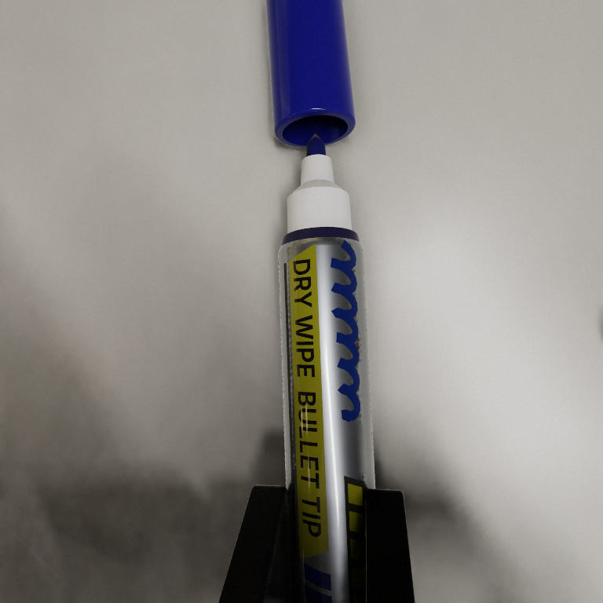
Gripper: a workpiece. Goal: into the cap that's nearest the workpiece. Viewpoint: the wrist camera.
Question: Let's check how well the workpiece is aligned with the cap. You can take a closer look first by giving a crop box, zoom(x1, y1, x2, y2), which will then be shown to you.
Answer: zoom(200, 50, 420, 270)
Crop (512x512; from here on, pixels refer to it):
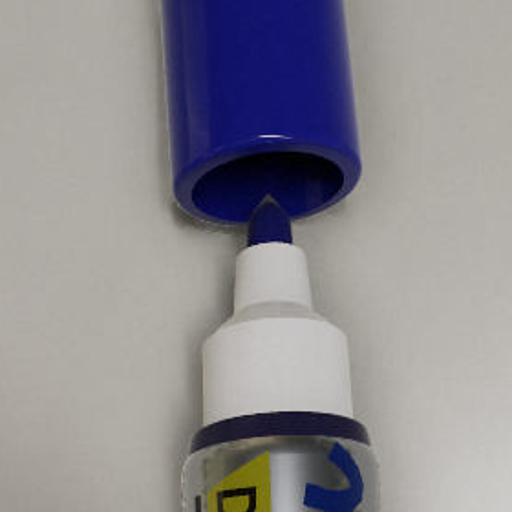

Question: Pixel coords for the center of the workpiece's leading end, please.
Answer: x=267, y=193

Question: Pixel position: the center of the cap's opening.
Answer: x=267, y=189

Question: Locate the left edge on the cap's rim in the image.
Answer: x=191, y=199

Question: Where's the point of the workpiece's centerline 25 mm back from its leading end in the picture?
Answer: x=278, y=435

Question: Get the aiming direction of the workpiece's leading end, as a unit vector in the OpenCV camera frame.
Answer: [-0.04, -1.00, 0.07]

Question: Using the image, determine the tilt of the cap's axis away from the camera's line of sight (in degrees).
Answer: 66°

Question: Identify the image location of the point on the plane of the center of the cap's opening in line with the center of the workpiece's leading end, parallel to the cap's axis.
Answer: x=267, y=190

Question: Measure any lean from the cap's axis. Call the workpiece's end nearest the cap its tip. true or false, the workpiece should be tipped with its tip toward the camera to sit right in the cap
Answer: true
